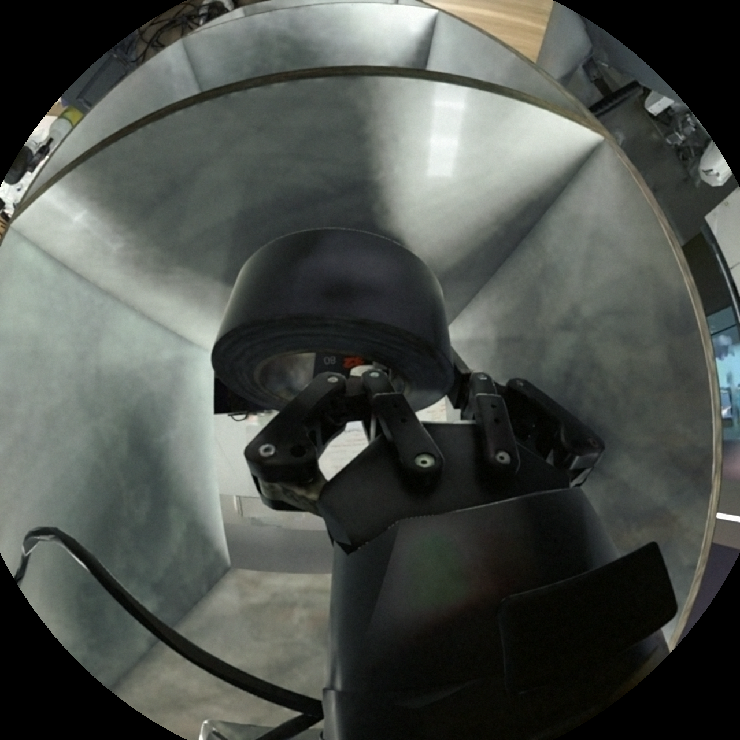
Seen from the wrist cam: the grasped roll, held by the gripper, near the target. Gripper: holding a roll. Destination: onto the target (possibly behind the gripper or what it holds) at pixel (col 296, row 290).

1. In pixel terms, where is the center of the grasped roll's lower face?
(337, 313)
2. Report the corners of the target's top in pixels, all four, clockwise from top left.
(9, 224), (607, 136), (437, 339), (215, 354)
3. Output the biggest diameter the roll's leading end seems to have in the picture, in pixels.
208 px
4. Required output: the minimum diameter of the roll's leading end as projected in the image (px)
133 px
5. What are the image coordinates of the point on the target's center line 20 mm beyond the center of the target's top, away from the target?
(295, 315)
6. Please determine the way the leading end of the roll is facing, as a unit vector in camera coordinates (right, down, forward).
[0.02, -0.90, 0.44]
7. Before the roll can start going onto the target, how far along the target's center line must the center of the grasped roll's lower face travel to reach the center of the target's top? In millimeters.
29.0 mm
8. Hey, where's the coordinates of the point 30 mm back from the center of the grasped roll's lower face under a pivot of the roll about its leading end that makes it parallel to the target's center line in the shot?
(339, 361)
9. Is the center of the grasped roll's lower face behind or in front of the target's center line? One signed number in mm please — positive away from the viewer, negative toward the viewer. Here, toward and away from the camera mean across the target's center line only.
-24.5
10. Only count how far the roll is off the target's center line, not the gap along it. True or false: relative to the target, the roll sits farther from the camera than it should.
False
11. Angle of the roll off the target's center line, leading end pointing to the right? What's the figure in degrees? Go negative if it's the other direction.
8
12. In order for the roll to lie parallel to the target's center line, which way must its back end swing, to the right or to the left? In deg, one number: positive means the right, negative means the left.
8
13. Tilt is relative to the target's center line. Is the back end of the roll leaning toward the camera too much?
Yes
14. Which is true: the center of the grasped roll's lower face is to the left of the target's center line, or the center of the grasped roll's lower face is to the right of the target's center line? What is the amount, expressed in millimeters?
right, 27.4 mm
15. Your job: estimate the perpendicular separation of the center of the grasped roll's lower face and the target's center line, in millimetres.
36.8 mm
